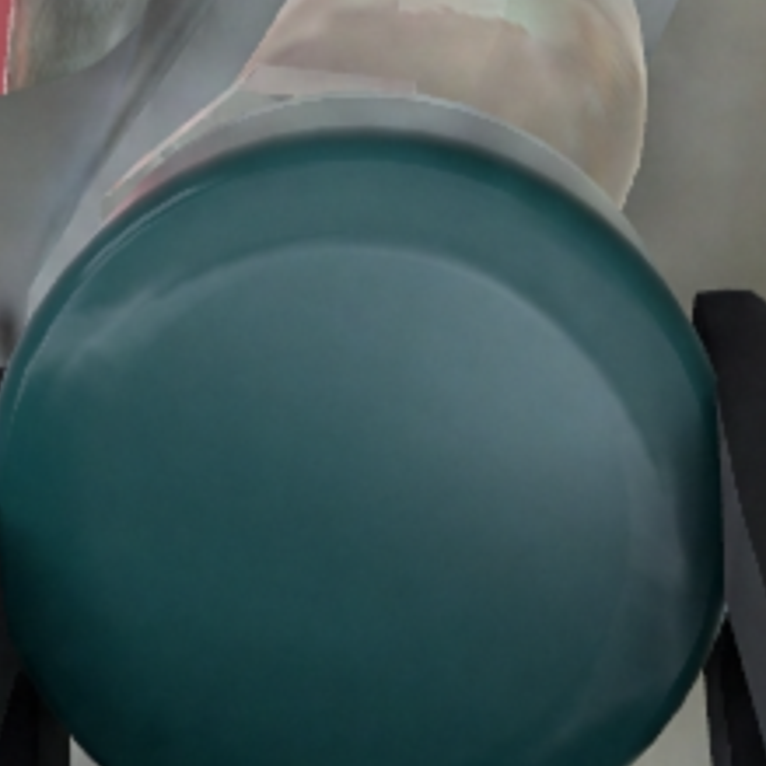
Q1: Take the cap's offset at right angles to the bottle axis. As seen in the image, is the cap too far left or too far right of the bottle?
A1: Too far right
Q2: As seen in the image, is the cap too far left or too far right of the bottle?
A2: Too far right
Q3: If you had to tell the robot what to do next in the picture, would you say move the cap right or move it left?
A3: I'd say move it left.
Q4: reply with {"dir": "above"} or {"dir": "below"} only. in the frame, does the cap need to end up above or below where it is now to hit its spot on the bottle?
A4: {"dir": "above"}
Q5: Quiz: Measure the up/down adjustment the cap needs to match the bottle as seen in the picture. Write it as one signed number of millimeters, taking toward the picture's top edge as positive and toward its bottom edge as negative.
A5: +0.6 mm
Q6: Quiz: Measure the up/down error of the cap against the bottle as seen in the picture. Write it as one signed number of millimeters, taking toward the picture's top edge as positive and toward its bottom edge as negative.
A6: -0.6 mm
